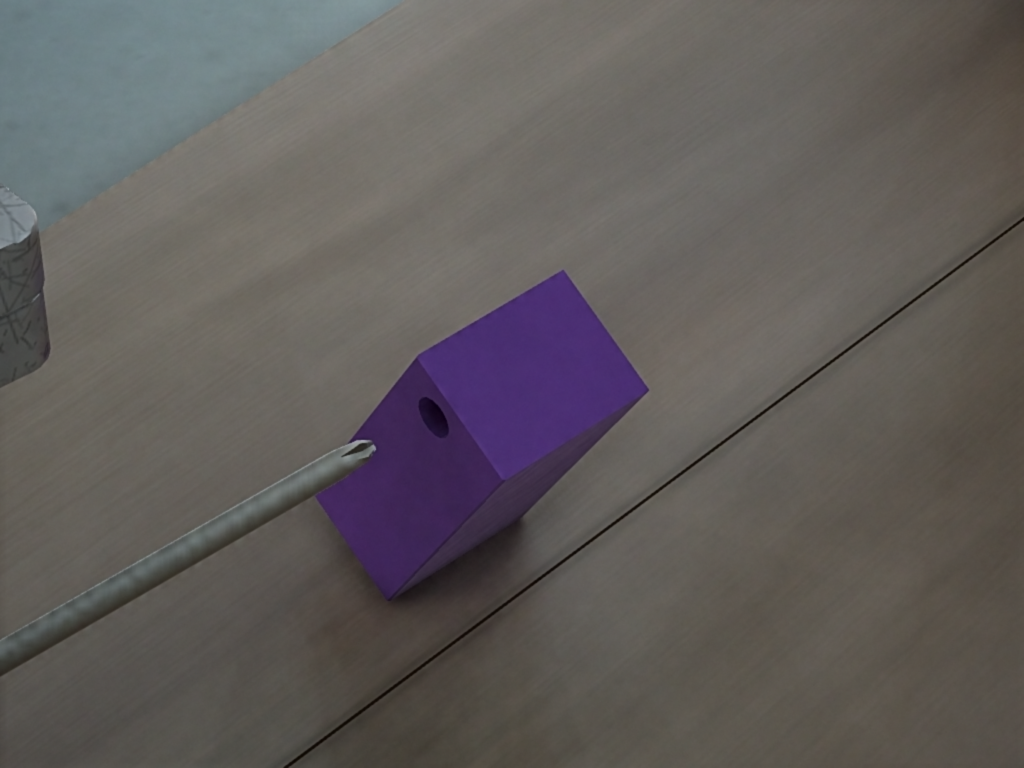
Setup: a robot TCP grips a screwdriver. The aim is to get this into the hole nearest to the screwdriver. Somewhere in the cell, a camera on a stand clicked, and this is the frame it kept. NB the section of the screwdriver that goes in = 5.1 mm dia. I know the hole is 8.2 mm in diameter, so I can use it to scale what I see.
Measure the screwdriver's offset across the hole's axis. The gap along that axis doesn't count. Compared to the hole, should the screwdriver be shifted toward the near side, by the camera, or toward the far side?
Toward the far side, 0.9 mm.
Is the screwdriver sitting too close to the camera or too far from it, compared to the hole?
Too close
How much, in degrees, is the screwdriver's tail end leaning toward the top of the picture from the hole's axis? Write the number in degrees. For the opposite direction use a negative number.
+1
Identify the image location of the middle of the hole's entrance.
(433, 417)
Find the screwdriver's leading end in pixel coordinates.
(373, 444)
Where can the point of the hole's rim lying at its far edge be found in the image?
(424, 423)
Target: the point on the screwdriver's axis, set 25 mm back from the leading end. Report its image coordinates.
(258, 510)
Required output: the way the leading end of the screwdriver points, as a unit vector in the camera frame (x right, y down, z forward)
[0.76, -0.44, 0.48]
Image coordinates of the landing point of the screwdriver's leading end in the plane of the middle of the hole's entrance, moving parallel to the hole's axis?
(431, 409)
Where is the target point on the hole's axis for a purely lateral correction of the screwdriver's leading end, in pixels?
(375, 452)
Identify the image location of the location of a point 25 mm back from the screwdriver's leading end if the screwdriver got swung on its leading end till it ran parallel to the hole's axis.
(259, 512)
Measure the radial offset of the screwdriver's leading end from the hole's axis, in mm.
1.7
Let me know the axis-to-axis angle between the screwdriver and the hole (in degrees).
1
